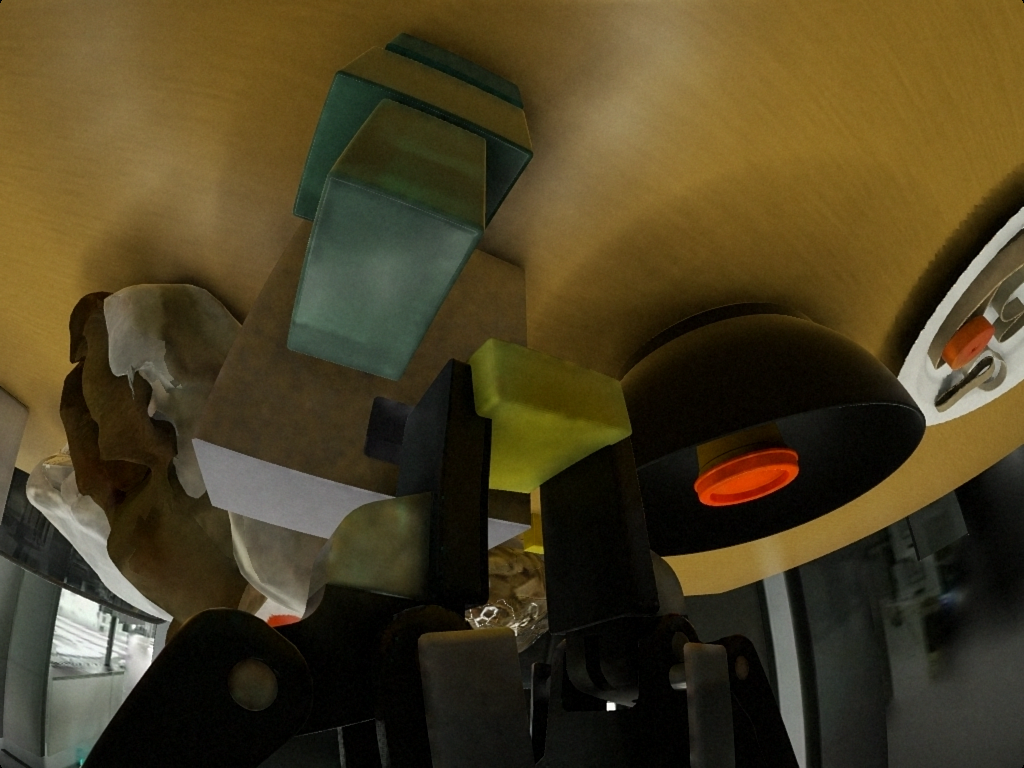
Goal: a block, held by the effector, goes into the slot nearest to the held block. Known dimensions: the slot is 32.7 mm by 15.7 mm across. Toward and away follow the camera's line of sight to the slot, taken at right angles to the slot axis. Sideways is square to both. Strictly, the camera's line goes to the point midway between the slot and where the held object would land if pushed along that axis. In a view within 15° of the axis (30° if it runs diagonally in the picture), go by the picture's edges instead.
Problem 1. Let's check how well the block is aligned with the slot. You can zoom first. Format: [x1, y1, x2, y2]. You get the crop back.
[330, 340, 630, 640]
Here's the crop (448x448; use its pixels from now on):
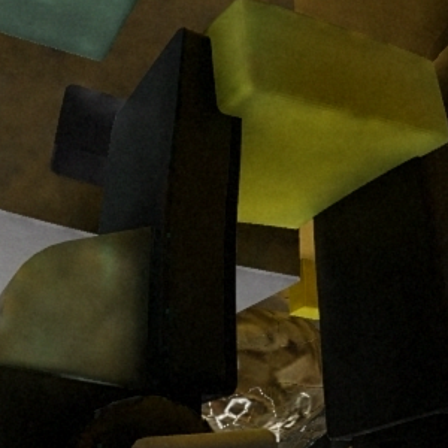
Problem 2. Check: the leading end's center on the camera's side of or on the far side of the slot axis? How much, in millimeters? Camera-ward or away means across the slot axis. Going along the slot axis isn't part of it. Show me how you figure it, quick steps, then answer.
Leading end at (210, 183), slot at (162, 154)
Gap along the axis ≈ 4.8 mm
Pushed straight in, it lands at (197, 195)
Its miss has a component of 5.8 px towards the camera
Scale that way ≈ 5.55 px/mm
Offset = 5.8 / 5.55 = 1.0 mm
=> Camera's side, 1.0 mm
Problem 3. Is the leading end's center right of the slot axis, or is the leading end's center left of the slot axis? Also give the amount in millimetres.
Right, 8.1 mm
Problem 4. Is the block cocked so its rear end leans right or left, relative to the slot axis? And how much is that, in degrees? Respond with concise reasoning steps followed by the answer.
Leading end at (210, 183)
30 mm back along its center line: (339, 81)
If it were straight, that would be at (325, 75)
The difference has a component of 14.9 px right
At about 9.04 px/mm, that's 14.9 / 9.04 = 1.6 mm
Its rear end leans asin(1.6 / 30) = 3° that way, so its leading end points left
=> Right, 3°
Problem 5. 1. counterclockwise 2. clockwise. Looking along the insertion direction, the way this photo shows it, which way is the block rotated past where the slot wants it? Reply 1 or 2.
1
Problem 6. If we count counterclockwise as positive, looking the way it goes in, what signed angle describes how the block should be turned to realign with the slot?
-7°
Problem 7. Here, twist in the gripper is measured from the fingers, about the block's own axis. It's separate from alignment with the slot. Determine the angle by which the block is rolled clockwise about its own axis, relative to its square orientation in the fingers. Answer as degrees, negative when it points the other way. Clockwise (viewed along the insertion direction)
-7
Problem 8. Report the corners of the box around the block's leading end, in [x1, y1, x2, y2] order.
[117, 127, 295, 232]
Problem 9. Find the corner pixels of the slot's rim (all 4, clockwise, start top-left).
(67, 79), (258, 137), (257, 225), (47, 172)
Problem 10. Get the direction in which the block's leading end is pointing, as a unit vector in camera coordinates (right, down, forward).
[-0.54, 0.50, 0.67]
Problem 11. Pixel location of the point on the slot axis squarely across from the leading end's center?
(174, 140)
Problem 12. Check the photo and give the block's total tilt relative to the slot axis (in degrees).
4°
